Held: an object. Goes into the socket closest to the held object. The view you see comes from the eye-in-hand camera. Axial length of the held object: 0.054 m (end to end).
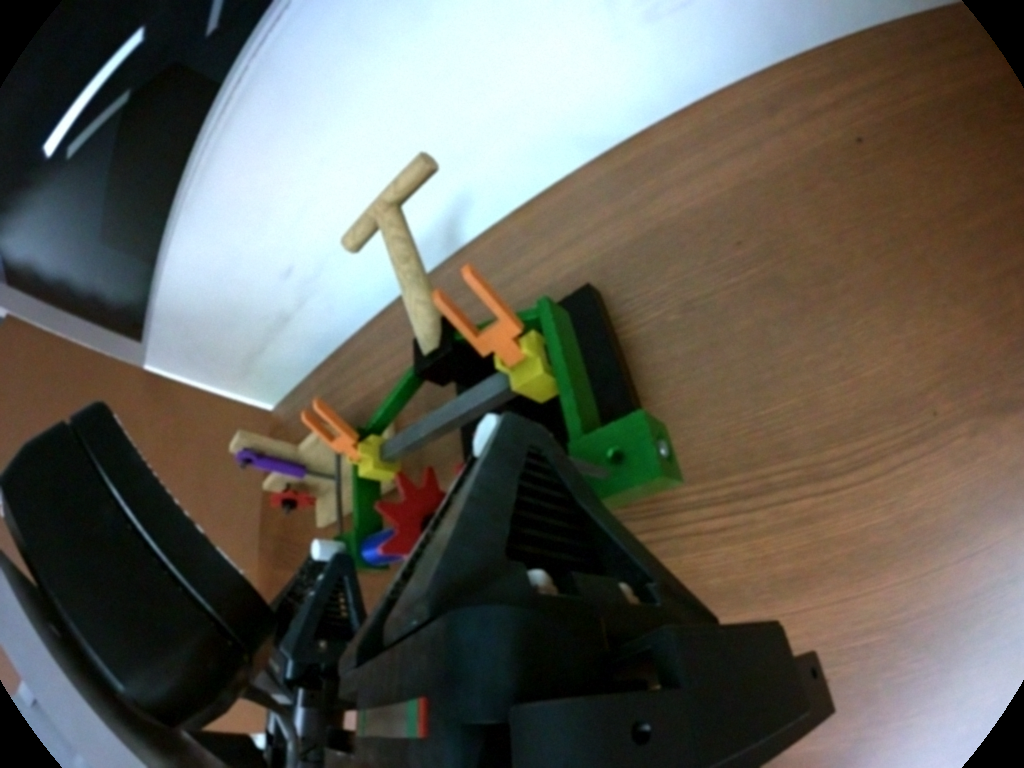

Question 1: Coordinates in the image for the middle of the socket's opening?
(616,456)
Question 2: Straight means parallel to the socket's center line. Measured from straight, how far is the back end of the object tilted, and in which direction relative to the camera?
20.4°, away from the camera
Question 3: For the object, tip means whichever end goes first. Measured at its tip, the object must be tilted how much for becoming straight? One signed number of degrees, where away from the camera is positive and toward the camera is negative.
+20.4°
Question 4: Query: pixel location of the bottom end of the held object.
(610,475)
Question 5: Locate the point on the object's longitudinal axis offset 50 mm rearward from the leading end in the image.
(495,439)
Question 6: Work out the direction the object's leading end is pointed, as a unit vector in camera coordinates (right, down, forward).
[0.84, 0.34, 0.42]
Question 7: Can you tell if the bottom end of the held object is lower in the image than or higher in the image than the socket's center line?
lower
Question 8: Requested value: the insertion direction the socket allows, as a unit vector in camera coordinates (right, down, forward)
[0.64, 0.30, 0.71]
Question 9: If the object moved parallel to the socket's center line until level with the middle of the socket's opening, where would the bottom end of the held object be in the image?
(614,476)
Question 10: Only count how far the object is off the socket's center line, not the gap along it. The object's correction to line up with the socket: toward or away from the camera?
Away
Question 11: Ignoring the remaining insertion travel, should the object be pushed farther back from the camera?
Yes.
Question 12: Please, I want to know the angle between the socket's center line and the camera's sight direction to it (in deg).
27.5 degrees
